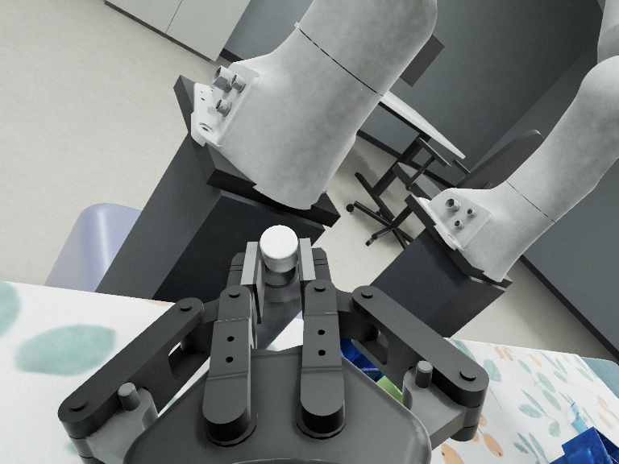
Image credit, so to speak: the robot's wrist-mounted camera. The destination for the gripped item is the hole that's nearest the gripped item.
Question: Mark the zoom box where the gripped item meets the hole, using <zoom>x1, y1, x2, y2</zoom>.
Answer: <zoom>220, 210, 320, 310</zoom>
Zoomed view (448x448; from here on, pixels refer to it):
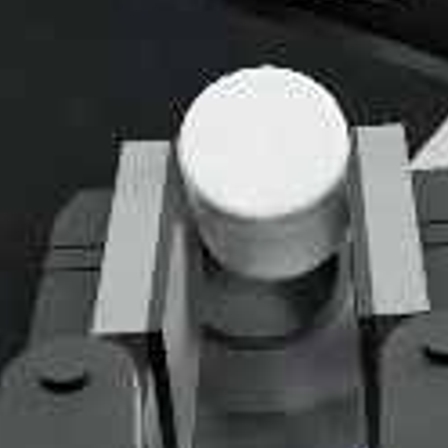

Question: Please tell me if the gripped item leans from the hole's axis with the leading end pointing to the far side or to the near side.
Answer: far side

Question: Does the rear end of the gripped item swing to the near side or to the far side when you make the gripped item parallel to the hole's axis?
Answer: far side
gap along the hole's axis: 11.4 mm
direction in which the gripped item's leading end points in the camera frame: [0.00, 0.44, 0.90]
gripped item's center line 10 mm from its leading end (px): (267, 171)
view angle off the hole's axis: 32°
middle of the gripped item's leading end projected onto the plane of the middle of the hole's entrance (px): (270, 260)

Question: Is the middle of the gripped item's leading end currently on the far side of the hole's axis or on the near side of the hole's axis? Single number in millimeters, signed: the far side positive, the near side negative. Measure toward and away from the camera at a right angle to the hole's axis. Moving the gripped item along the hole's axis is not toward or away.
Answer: 0.6
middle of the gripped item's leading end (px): (273, 207)
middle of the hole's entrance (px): (255, 264)
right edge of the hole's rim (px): (339, 268)
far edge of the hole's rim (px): (259, 194)
